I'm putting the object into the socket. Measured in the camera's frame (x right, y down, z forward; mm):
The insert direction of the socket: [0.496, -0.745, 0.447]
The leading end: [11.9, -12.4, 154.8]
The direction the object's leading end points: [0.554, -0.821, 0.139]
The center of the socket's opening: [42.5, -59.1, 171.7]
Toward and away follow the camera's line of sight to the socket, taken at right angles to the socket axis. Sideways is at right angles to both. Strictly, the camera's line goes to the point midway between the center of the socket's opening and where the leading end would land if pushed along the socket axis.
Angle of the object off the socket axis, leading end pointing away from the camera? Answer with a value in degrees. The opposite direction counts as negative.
-19

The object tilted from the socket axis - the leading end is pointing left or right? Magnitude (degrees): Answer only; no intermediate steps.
Right, 1°

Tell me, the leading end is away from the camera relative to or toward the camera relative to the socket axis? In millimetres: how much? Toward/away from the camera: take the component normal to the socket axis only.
Away, 10 mm
